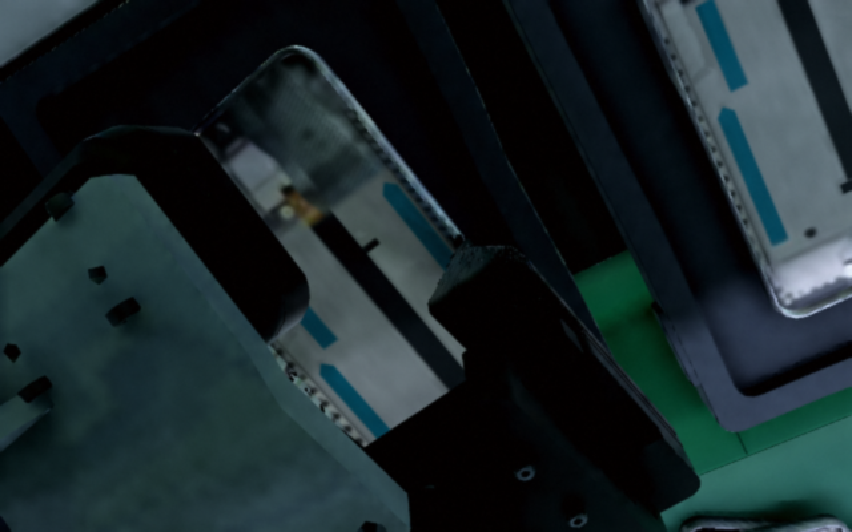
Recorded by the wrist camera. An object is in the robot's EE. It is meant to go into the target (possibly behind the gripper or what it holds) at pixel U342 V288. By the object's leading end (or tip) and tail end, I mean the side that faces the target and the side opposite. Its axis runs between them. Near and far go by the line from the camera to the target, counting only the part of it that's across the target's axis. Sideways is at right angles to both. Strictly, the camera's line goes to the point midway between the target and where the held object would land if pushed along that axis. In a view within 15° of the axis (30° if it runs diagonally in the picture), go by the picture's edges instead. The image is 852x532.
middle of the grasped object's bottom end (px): [386, 320]
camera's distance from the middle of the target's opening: 25.6 cm
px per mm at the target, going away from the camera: 2.4
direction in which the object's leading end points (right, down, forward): [0.10, -0.32, 0.94]
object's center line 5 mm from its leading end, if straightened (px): [384, 326]
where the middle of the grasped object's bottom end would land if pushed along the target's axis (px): [399, 284]
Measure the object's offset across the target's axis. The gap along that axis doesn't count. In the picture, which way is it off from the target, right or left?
right
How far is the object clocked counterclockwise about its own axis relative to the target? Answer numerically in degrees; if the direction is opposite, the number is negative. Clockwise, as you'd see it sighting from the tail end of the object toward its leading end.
10
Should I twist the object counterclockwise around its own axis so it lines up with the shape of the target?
no
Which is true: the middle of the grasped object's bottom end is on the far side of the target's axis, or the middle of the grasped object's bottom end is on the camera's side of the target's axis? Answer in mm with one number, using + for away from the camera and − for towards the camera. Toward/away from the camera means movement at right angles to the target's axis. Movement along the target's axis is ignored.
-11.8
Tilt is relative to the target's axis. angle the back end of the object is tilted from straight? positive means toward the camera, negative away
-4°
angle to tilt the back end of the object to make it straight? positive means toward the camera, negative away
+4°
